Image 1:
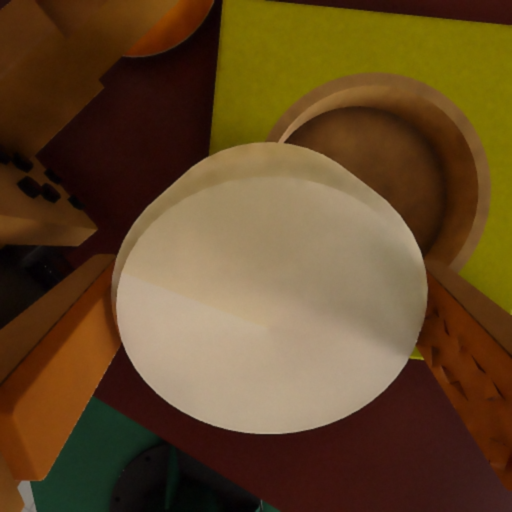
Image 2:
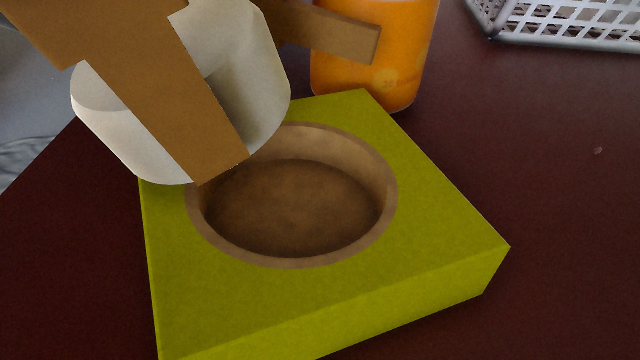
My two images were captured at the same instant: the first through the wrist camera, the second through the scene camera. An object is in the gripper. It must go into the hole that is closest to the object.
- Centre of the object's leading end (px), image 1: (266, 264)
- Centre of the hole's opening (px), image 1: (370, 196)
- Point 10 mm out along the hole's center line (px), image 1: (385, 192)
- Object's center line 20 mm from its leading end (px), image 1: (268, 316)
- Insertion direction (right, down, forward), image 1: [0.01, -0.09, 1.00]
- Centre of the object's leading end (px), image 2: (205, 112)
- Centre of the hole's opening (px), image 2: (293, 180)
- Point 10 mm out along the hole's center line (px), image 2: (293, 152)
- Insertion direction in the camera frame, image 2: [-0.05, 0.73, 0.68]
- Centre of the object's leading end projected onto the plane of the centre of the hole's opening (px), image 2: (210, 143)
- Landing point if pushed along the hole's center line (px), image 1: (265, 259)
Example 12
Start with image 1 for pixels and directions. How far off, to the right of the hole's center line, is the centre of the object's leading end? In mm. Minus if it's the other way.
-26
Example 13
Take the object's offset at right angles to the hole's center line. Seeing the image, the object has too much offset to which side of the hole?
The left
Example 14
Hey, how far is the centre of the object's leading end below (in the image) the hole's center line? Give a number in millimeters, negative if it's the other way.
16
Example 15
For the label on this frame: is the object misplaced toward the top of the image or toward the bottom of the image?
Bottom
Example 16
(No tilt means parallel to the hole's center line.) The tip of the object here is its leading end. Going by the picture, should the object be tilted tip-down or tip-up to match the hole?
tip-down
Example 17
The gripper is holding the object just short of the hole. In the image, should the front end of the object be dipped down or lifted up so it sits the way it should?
down
